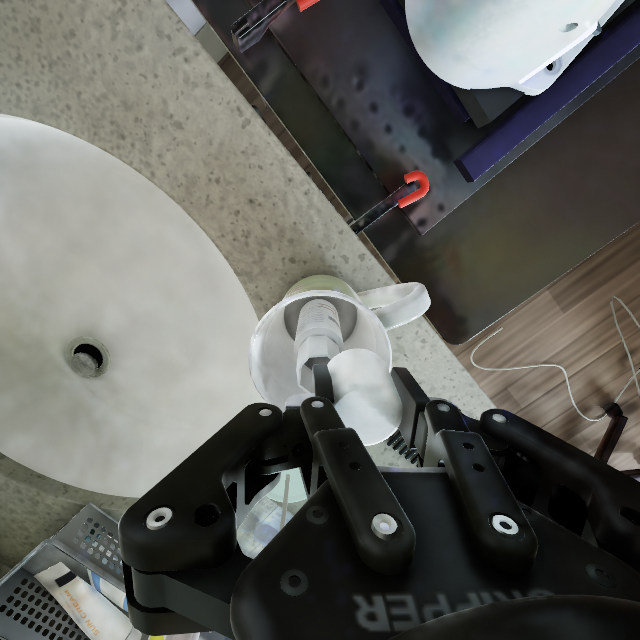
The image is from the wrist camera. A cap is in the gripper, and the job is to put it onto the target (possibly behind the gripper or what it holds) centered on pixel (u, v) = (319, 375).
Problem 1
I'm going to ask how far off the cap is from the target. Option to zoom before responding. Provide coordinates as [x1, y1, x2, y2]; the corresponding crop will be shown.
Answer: [210, 270, 410, 470]
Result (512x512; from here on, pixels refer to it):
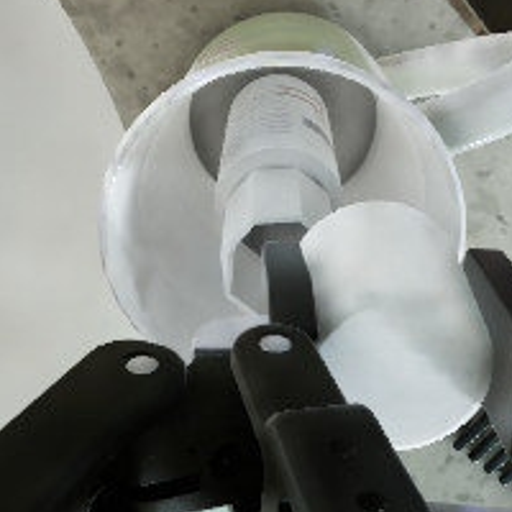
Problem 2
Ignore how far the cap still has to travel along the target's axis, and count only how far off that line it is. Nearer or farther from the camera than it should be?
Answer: nearer
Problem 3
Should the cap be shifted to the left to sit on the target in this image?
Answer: Yes
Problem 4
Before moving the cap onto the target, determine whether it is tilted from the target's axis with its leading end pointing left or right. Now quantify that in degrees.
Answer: Left, 1 degree
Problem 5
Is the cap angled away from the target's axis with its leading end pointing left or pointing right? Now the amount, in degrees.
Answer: Left, 1 degree
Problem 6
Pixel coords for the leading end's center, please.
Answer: (372, 273)
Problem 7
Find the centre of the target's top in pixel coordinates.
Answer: (280, 270)
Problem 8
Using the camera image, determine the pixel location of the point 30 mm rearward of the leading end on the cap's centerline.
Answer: (396, 360)
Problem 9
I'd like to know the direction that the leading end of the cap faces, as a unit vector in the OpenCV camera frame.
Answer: [-0.04, -0.34, 0.94]
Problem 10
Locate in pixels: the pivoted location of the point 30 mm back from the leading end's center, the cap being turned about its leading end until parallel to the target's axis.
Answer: (392, 353)
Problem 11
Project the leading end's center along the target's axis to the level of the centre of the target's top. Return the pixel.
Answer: (361, 228)
